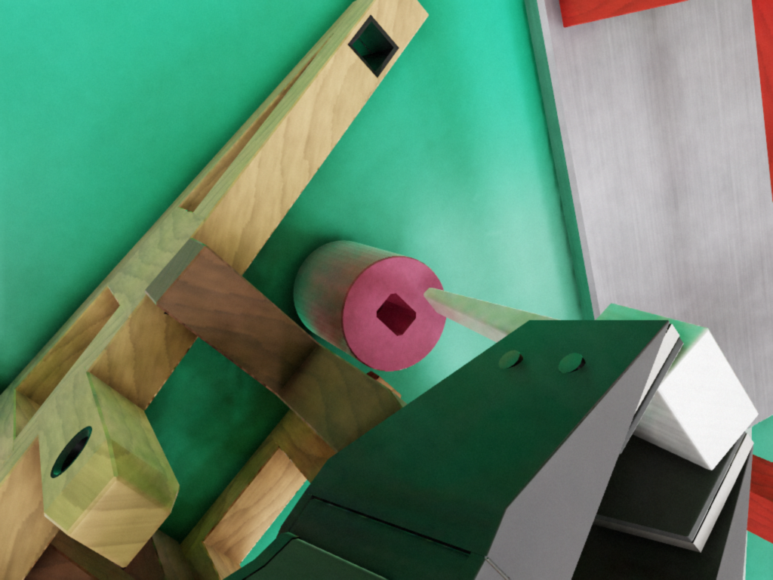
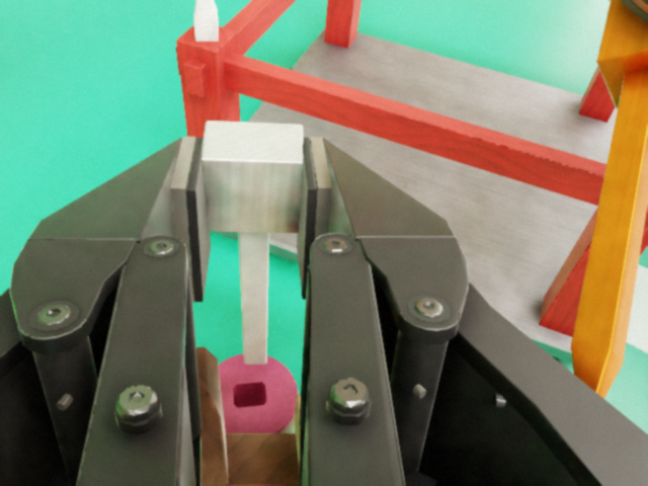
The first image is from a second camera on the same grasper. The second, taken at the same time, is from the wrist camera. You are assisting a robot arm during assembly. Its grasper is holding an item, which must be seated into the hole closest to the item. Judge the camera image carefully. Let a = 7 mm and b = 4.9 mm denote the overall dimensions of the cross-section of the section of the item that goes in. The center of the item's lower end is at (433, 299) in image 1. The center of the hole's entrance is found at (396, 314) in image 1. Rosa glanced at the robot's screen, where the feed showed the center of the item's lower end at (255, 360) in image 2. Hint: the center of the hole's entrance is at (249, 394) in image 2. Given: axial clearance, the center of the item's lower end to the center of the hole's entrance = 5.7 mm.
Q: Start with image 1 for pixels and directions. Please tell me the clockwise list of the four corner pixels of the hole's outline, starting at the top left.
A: (393, 290), (418, 314), (399, 338), (373, 314)
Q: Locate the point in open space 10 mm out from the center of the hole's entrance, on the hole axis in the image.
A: (414, 322)
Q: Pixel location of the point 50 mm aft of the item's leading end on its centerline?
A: (559, 346)
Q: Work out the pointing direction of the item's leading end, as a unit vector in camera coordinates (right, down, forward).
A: [-0.43, -0.16, 0.89]
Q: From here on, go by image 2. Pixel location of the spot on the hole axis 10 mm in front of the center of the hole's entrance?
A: (249, 378)
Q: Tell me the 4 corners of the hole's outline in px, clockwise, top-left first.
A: (232, 384), (264, 381), (267, 404), (234, 408)
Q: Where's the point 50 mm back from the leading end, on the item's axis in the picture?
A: (254, 256)
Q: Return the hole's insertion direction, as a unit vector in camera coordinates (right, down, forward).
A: [-0.08, 0.66, 0.75]
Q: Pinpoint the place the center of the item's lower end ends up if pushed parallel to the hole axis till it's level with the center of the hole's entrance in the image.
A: (255, 370)
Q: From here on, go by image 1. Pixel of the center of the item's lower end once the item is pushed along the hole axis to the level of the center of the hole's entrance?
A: (422, 295)
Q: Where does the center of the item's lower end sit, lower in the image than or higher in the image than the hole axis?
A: higher
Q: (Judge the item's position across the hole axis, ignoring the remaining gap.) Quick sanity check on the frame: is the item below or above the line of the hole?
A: Above
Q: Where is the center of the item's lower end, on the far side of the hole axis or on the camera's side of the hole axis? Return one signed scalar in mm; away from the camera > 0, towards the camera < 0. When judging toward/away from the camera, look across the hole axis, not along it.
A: 4.9
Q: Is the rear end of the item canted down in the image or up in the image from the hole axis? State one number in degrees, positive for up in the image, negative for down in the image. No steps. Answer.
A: 0
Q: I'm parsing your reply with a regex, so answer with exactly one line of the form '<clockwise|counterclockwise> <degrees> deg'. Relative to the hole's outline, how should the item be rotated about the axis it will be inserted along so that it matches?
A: counterclockwise 6 deg
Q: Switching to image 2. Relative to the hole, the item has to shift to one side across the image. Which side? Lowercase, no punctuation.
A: left
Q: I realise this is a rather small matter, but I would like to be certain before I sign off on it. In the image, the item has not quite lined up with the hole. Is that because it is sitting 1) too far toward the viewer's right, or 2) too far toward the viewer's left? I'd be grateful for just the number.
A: 1
